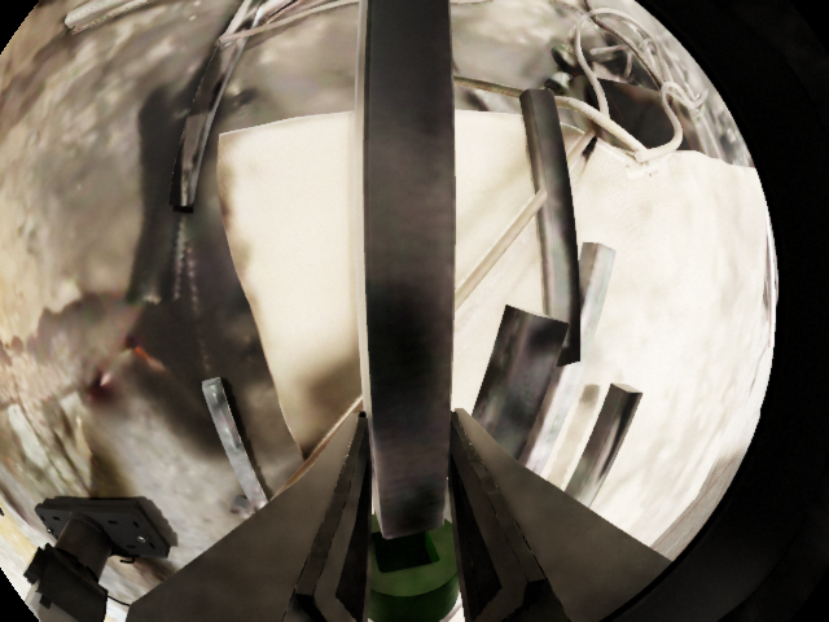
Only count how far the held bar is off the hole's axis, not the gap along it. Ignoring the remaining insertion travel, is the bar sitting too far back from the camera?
Yes.
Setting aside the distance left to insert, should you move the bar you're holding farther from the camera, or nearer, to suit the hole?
Nearer
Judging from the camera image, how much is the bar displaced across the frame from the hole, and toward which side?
1.8 mm toward the right
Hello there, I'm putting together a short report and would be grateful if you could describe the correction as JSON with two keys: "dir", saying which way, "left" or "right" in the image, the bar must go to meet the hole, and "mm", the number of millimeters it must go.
{"dir": "left", "mm": 1.8}
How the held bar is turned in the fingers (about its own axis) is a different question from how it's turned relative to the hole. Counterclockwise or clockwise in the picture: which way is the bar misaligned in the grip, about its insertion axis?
counterclockwise
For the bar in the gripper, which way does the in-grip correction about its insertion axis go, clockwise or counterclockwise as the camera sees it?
clockwise
